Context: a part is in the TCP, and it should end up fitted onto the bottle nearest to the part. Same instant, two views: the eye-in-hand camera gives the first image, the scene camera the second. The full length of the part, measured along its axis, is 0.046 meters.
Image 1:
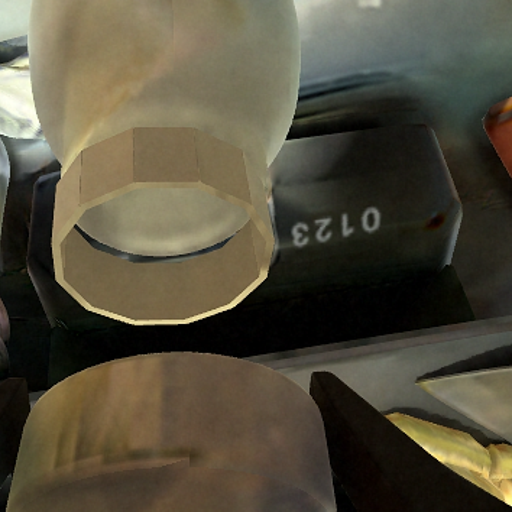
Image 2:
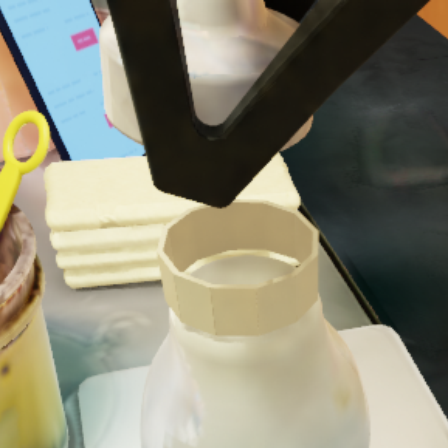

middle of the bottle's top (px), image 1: [162, 261]
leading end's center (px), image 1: [172, 432]
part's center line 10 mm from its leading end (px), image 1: [174, 495]
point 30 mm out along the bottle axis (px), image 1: [171, 417]
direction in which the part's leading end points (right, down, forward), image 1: [-0.02, -0.66, 0.75]
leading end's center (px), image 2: [210, 116]
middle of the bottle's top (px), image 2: [239, 240]
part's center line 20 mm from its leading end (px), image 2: [209, 13]
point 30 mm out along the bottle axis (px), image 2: [228, 118]
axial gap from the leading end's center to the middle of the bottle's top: 0.0303 m
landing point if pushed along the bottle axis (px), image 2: [222, 241]
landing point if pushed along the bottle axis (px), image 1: [163, 275]
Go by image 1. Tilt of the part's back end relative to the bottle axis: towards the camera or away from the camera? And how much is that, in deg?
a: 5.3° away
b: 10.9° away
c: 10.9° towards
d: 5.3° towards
d
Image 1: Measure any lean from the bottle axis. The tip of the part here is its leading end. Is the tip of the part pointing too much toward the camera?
No
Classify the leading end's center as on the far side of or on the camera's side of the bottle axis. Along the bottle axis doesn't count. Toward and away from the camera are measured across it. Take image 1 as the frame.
far side
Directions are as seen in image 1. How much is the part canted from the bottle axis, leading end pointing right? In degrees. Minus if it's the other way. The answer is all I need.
+1.2
